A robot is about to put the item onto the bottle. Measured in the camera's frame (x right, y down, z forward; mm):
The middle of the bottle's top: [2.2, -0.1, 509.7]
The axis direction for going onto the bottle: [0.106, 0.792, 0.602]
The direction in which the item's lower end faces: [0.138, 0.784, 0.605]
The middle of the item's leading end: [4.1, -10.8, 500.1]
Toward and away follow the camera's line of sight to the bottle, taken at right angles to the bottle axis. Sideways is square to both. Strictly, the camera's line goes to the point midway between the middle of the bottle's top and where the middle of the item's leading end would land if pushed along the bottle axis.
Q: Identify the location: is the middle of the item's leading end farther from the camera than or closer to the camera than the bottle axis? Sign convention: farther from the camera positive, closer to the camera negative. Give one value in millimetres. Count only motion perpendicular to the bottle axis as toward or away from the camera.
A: -1.4
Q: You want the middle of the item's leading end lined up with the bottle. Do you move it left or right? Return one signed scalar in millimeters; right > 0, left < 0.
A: -3.3
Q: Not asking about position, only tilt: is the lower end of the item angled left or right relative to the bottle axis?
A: right
